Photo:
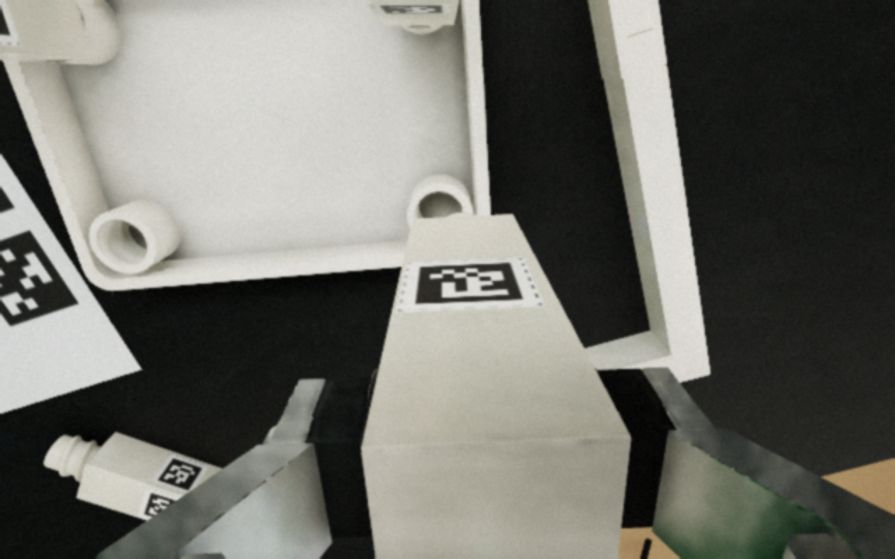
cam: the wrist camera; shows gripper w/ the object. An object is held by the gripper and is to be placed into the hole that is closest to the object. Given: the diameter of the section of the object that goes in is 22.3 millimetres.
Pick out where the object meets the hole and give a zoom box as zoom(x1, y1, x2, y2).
zoom(350, 120, 590, 360)
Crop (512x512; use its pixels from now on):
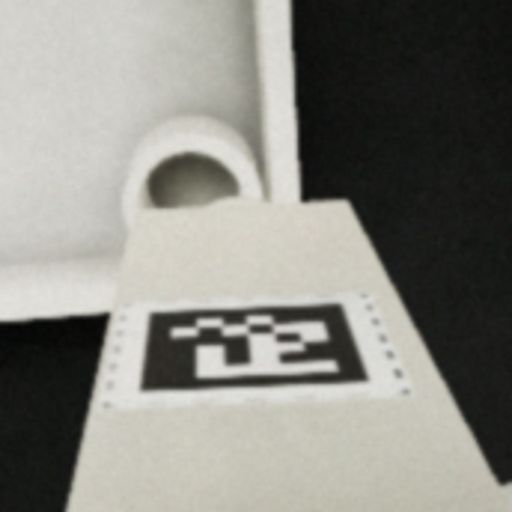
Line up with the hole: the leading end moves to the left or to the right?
left
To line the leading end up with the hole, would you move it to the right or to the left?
left
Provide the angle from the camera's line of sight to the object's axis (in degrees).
17
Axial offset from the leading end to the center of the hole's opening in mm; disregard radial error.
Can't tell exactly from nearly end-on: roughly 53 to 78 mm. A look from the side would help.
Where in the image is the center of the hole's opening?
[190, 204]
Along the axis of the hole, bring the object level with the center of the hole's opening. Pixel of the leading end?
[227, 163]
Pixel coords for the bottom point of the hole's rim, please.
[190, 254]
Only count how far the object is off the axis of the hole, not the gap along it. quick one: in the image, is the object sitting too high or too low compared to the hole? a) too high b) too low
a
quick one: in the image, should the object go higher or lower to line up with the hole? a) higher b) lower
b
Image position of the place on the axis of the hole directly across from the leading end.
[188, 306]
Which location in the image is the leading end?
[238, 253]
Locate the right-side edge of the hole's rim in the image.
[243, 204]
